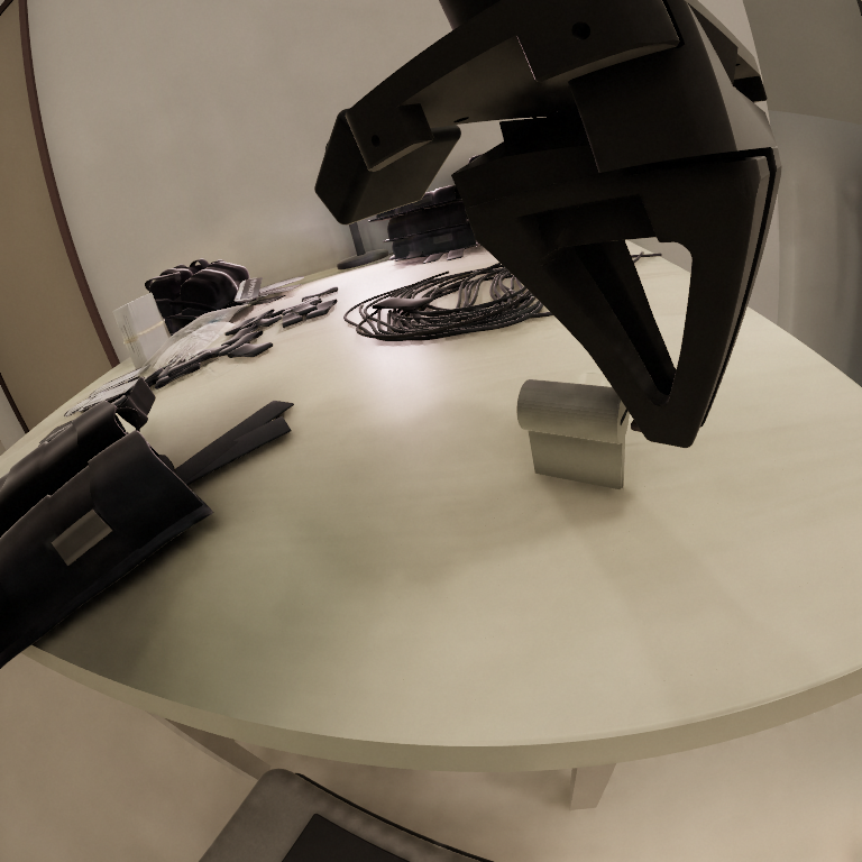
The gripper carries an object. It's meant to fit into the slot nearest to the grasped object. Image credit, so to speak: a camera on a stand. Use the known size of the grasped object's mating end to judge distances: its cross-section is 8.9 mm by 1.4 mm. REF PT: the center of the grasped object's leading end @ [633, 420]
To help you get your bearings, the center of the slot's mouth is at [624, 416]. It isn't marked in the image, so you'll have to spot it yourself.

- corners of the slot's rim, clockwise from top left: [627, 405], [627, 411], [620, 427], [620, 421]
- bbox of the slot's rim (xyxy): [620, 405, 627, 427]
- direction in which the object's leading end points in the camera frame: [-0.63, -0.16, 0.76]
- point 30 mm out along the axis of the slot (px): [717, 429]
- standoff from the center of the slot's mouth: 4 mm
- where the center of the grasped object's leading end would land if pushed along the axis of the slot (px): [622, 419]
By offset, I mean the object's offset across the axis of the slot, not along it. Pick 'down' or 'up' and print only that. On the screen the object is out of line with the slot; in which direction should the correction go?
up
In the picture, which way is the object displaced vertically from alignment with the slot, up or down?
Down
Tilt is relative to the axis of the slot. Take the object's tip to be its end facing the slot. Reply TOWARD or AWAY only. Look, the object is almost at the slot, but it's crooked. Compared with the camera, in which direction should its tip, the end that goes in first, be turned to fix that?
TOWARD
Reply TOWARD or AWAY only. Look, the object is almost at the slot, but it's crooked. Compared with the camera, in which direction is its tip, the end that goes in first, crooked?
AWAY
